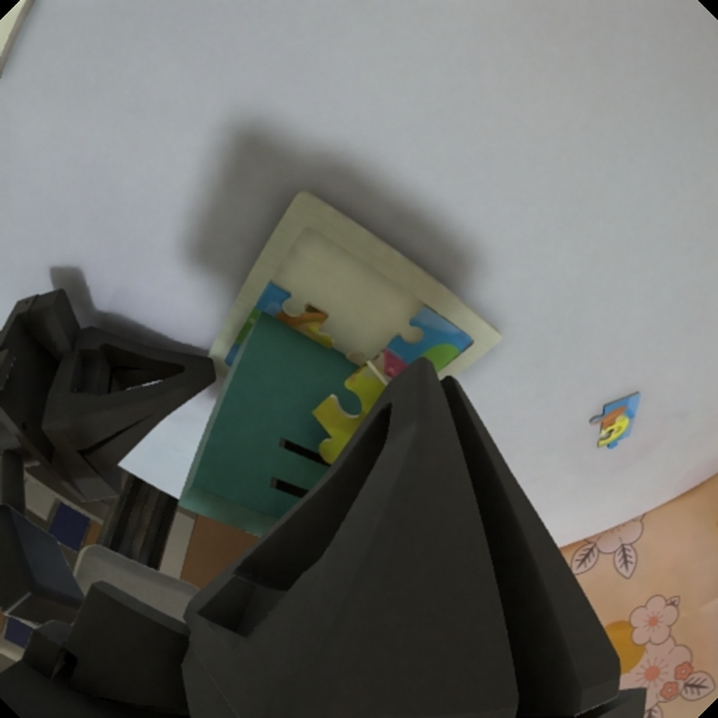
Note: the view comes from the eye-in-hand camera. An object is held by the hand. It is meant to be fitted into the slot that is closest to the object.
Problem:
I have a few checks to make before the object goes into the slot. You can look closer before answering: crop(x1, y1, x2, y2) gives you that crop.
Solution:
crop(260, 390, 410, 540)
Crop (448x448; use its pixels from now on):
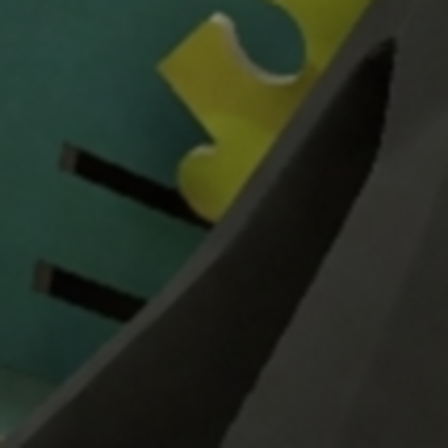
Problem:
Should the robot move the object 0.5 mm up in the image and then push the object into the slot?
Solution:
Not yet. That move goes the wrong way. Twist the object 34° counterclockwise, as seen from its rear end. Move the object 0.5 mm down in the image. Then guide it straight in.
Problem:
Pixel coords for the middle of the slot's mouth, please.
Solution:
(190, 209)
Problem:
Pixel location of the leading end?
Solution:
(194, 201)
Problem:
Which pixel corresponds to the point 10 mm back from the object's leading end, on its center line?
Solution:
(242, 166)
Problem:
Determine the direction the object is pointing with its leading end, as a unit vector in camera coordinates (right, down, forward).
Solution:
[-0.60, 0.57, 0.56]
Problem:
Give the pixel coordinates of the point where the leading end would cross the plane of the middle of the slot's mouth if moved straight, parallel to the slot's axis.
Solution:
(189, 204)
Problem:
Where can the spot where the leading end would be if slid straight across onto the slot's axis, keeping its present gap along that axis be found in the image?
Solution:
(195, 206)
